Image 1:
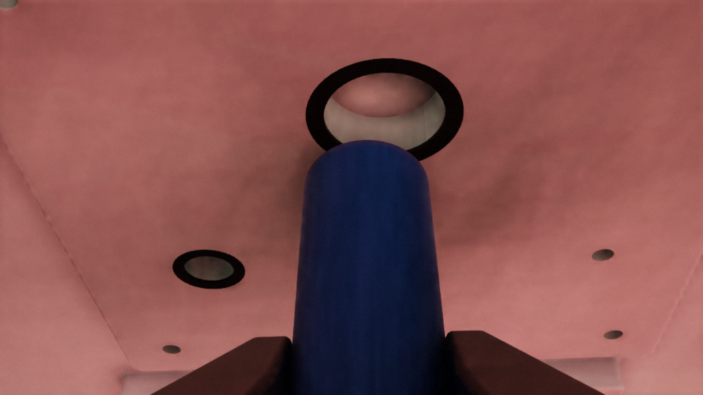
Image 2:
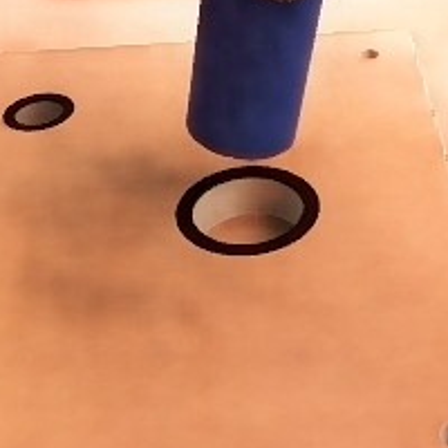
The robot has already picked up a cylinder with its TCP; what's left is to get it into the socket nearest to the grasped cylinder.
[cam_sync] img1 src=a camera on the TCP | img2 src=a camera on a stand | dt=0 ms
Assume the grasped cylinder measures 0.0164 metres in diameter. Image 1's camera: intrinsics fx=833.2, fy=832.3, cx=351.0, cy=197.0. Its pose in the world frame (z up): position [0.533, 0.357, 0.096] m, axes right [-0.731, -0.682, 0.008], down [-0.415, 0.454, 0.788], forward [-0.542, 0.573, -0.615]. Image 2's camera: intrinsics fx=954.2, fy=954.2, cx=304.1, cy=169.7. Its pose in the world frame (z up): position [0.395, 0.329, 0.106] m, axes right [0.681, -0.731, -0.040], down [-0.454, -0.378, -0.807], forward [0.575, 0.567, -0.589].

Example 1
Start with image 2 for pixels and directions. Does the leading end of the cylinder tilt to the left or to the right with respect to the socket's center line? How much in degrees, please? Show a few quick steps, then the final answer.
Leading end at (240, 130)
20 mm back along its center line: (260, 8)
If it were straight, that would be at (229, 7)
The difference has a component of 30.5 px to the right
At about 7.35 px/mm, that's 30.5 / 7.35 = 4.1 mm
Its tail end leans asin(4.1 / 20) = 12° that way, so its leading end points to the left
Answer: Left, 12°

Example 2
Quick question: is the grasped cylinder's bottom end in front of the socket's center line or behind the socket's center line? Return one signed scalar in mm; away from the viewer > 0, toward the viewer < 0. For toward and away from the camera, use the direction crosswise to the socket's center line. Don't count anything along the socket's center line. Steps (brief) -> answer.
Image 2: leading end at (240, 130), socket at (247, 207)
Image 1: leading end at (366, 187), socket at (384, 117)
Let g be the gap along the axis, d the offset away from image 2's camera, and s the offset to the right in image 2
s ≈ 0.1 mm
In image 2 it looks 11.6 mm out along the axis: 0.79 g + 0.62 d = 11.6
In image 1 it looks -2.8 mm across the axis (right is positive): -1.0 d - 0.04 s = -2.8
Solving: g = 12.5 mm, d = 2.8 mm
Answer: 2.8
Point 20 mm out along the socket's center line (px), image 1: (389, 232)
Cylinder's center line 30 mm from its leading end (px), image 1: (369, 370)
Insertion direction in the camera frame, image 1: [-0.01, -0.79, 0.62]
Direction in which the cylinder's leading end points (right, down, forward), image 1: [0.00, -0.64, 0.77]
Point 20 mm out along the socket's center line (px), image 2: (237, 97)
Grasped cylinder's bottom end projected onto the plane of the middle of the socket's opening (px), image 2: (247, 197)
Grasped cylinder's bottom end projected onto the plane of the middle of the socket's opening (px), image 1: (364, 118)
